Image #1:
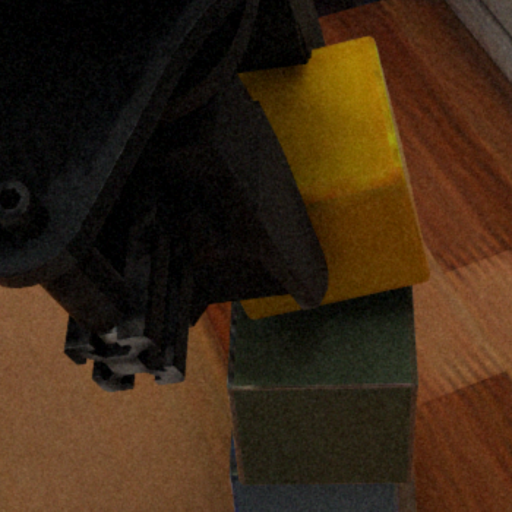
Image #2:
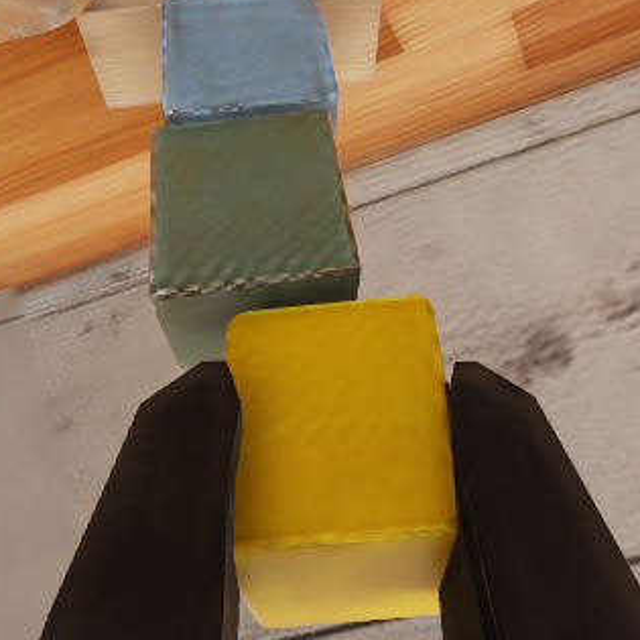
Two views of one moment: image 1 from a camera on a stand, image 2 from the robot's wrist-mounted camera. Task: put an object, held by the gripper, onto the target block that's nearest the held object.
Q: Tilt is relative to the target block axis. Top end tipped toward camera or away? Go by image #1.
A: toward
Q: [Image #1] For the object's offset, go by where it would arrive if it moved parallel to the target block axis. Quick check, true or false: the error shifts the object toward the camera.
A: False
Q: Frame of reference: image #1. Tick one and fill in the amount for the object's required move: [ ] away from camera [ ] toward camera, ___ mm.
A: Toward camera, 11.1 mm
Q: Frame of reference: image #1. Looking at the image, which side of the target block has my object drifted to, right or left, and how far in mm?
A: Right, 1.5 mm
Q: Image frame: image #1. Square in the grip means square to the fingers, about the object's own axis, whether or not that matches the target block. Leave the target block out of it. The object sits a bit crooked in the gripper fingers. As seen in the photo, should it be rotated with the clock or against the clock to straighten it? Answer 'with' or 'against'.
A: with
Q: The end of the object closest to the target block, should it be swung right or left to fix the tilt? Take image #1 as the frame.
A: It should be swung left.
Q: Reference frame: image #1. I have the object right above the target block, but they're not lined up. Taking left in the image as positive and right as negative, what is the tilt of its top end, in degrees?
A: 11°
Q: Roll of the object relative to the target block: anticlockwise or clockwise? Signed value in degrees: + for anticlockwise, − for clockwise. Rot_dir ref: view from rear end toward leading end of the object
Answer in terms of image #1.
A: 7
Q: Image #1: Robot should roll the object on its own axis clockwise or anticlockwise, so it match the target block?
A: clockwise
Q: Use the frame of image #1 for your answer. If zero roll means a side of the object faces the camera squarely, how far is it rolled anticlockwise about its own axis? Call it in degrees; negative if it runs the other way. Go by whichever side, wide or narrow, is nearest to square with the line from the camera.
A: -9
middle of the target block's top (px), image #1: (321, 308)
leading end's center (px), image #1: (328, 231)
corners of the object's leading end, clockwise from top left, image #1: (234, 182), (401, 143), (433, 285), (250, 325)
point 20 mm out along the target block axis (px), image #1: (318, 227)
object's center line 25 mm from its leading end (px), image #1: (295, 141)
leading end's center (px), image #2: (339, 354)
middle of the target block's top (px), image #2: (262, 324)
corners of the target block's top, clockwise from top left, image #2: (146, 298), (363, 267), (353, 344), (176, 372)
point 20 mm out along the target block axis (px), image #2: (276, 470)
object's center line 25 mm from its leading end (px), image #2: (348, 545)
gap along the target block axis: 5.9 mm
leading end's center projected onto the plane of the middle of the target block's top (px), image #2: (333, 316)
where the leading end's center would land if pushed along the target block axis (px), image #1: (329, 254)
